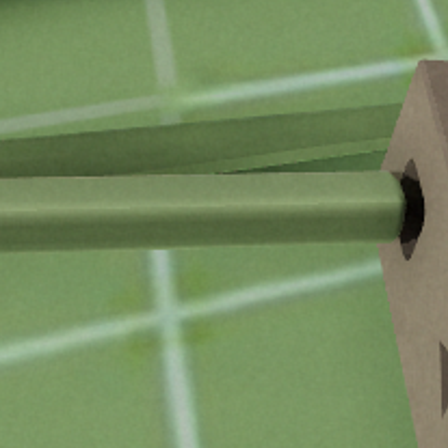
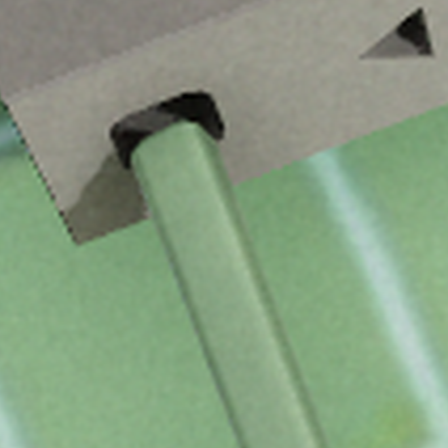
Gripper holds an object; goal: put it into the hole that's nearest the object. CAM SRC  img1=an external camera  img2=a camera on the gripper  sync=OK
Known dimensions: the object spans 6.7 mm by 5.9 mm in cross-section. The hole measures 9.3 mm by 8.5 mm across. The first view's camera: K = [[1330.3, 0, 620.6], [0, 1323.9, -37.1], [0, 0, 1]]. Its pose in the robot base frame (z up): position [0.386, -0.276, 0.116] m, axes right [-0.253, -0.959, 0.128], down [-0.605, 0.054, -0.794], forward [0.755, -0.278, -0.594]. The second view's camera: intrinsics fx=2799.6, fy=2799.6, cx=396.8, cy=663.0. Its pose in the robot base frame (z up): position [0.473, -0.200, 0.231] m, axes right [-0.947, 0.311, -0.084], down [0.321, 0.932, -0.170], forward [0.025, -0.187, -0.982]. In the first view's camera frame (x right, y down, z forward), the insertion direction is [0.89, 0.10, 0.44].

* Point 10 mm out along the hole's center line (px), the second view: [202, 226]
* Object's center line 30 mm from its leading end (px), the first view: [94, 213]

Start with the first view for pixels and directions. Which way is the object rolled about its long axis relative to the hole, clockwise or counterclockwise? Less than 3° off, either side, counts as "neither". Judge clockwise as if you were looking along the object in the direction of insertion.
Counterclockwise

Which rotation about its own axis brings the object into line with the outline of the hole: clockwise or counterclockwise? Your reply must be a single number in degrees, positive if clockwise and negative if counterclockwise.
13

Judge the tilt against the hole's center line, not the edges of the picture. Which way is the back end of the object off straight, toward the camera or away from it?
Away from the camera, by 2°.

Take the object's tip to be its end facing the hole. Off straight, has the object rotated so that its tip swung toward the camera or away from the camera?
Toward the camera

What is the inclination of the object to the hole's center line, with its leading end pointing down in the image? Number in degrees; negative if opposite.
-3
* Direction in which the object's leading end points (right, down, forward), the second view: [-0.34, -0.88, 0.35]
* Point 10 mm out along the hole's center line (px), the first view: [315, 207]

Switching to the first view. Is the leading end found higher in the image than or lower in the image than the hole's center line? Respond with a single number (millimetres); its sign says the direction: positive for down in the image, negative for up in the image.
-0.3

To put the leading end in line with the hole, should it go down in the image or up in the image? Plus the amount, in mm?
Down, 0.3 mm
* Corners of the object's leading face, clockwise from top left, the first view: [396, 165], [409, 200], [401, 248], [388, 211]
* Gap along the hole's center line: 1.2 mm
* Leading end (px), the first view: [398, 206]
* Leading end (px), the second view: [169, 142]
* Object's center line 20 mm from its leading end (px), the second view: [245, 341]
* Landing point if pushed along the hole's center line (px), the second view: [165, 130]

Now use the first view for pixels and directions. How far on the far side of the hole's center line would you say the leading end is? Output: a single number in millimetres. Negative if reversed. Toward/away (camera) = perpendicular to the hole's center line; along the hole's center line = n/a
-0.1
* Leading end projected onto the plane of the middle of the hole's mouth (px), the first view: [409, 206]
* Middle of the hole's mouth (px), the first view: [409, 209]
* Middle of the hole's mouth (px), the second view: [167, 132]
